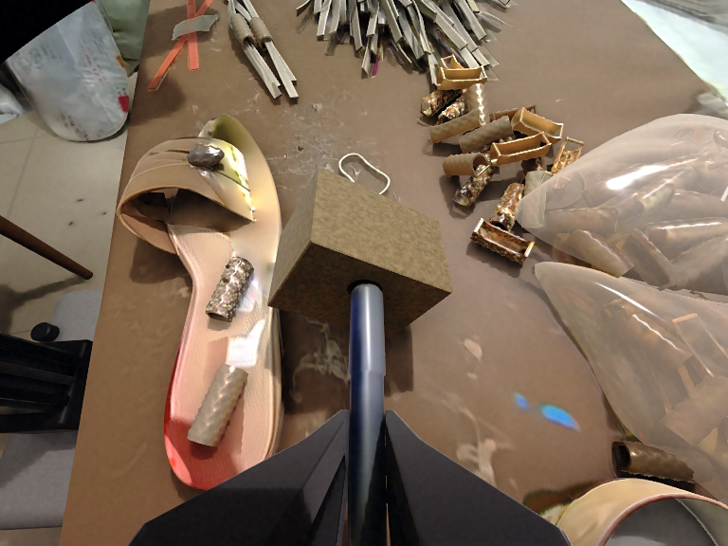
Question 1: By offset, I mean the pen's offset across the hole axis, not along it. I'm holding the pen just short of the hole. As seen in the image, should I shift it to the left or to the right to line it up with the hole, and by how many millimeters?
To the left, 0.9 mm
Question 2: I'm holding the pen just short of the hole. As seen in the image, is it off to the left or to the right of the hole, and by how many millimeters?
To the right, 0.9 mm
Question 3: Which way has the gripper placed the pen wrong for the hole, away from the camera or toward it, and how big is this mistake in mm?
Toward the camera, 2.9 mm.
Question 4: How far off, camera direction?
2.9 mm too close to the camera.
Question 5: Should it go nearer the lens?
No
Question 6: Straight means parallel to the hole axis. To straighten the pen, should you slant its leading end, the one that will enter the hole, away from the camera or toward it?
away
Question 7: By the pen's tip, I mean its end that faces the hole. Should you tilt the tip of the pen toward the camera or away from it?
away
